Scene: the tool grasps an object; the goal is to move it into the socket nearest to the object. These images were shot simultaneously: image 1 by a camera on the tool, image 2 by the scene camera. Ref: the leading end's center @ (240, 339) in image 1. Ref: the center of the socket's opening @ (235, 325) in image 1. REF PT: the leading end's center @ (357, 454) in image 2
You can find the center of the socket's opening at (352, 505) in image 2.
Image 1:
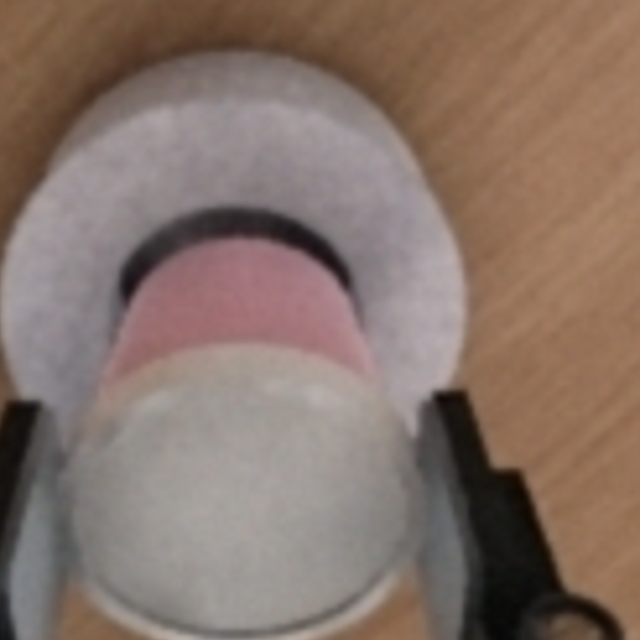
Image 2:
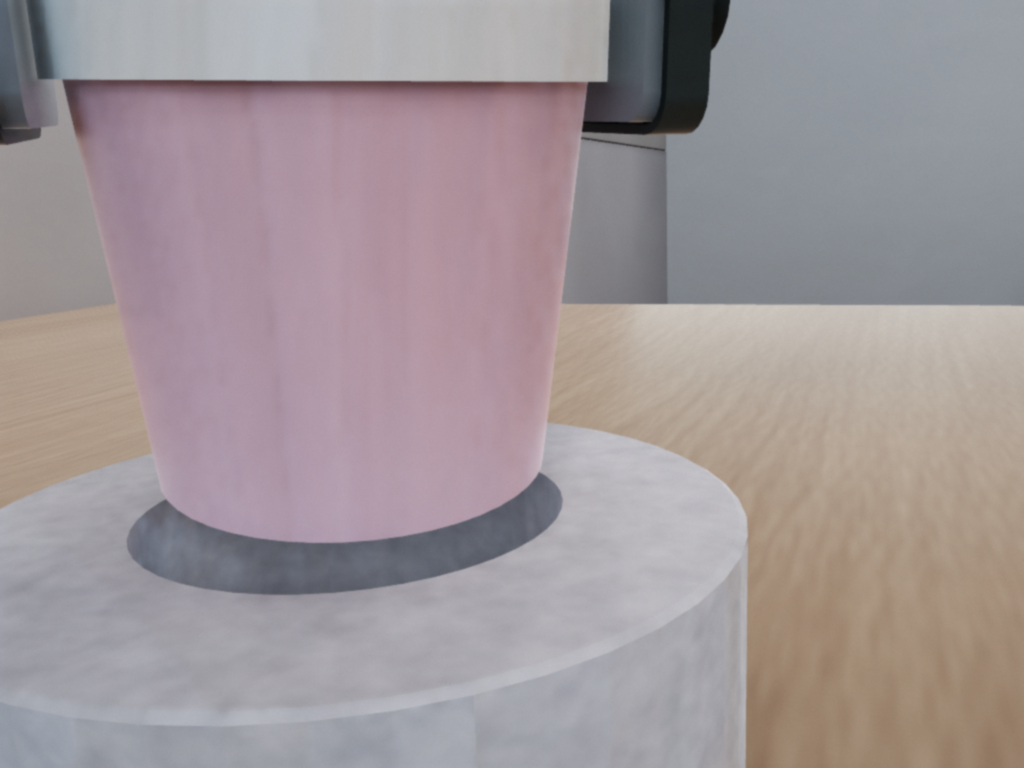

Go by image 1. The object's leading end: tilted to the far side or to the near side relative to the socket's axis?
near side
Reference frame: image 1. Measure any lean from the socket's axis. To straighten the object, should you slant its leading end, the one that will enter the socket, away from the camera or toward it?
away
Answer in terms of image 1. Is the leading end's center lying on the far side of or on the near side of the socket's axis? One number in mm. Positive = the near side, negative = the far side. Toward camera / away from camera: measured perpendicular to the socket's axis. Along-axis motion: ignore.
+0.1
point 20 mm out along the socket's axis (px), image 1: (235, 375)
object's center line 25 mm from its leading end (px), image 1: (241, 422)
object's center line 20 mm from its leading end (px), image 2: (348, 288)
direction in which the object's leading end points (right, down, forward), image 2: [0.00, 0.95, 0.31]
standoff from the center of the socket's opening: 6.2 mm
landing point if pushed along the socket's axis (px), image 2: (360, 504)
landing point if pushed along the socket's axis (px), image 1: (240, 325)
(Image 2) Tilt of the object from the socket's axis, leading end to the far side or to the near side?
far side
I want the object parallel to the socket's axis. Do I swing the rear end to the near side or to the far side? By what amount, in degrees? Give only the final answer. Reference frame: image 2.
far side, 7°
